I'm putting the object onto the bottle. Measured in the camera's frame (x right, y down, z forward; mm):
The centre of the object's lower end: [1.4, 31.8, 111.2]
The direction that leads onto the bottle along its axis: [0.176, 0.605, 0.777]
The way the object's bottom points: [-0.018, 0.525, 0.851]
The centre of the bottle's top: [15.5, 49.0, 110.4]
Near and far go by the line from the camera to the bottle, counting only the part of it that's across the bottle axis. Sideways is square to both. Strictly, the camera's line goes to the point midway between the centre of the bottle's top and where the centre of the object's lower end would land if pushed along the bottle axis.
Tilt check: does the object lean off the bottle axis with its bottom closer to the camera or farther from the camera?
farther

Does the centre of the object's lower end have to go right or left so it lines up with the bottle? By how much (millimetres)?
7.3 mm right

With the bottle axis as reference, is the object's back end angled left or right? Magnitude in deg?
9 degrees right

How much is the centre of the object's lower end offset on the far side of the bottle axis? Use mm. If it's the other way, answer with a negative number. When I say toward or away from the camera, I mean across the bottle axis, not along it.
17.1
